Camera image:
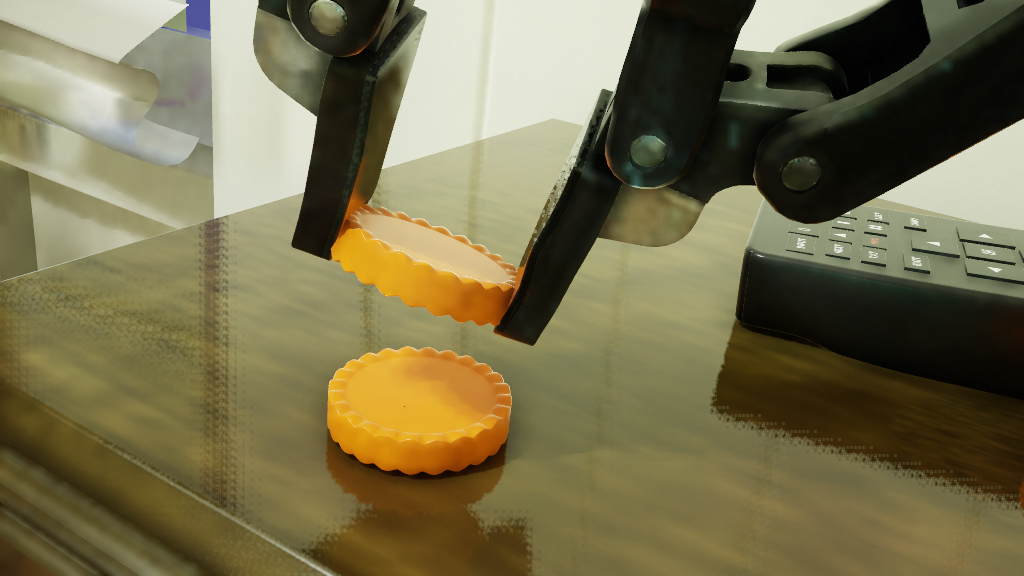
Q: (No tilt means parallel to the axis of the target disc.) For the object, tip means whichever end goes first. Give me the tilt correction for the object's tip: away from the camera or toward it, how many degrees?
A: Away from the camera, 9°
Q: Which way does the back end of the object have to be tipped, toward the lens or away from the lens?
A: Toward the lens
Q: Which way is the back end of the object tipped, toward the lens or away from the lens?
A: Away from the lens
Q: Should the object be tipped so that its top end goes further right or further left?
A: left
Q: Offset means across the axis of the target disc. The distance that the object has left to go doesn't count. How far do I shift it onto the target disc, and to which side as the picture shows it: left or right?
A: 1.4 mm to the right
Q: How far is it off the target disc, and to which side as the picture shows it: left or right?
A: 1.4 mm to the left
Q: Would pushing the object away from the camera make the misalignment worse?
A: No
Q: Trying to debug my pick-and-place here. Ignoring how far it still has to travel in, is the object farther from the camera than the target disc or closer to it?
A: Closer
